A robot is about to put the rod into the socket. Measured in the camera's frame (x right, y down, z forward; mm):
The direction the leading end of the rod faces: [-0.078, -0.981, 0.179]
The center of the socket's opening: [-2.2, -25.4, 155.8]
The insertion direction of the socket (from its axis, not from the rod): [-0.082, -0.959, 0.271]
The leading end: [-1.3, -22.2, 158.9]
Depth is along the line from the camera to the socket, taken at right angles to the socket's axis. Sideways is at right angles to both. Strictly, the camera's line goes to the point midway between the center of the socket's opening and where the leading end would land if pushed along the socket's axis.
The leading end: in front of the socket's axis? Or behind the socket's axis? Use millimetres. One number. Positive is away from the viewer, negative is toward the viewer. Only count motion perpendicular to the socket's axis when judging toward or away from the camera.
4
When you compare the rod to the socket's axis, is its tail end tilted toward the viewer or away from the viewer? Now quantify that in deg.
away, 5°
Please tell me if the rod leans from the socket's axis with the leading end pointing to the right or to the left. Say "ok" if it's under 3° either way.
ok
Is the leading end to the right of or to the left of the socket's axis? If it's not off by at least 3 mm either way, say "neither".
neither
